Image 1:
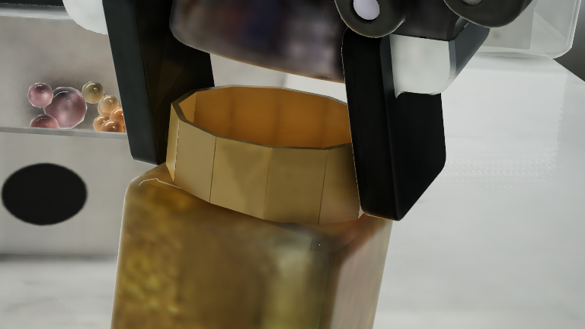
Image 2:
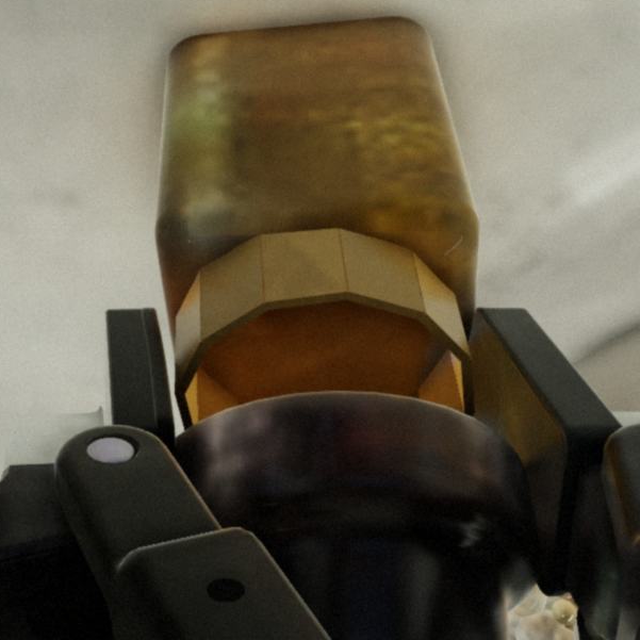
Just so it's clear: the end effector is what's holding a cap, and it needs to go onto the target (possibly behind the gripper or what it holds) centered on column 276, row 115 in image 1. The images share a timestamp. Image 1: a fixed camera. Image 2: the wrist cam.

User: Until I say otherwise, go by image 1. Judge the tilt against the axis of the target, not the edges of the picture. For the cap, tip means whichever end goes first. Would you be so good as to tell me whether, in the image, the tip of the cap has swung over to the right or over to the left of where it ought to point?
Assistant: It has swung 5° over to the left.
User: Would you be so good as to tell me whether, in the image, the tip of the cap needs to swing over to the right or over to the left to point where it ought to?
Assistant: It needs to swing 5° over to the right.
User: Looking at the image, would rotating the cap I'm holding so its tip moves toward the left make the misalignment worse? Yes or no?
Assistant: Yes
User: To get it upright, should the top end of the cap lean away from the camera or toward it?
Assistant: toward
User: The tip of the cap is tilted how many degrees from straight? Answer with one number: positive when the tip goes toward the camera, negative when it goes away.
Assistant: +9°
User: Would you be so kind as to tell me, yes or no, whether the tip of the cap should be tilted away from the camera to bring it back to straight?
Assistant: Yes
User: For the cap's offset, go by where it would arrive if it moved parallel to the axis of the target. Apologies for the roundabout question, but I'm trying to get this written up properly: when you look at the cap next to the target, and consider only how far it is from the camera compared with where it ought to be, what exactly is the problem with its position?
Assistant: It's too far from the camera
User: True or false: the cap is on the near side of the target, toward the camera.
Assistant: False
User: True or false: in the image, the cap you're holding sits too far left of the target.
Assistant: False
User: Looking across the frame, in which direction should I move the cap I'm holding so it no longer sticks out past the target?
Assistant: To the left.
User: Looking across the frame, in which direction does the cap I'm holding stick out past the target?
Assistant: To the right.
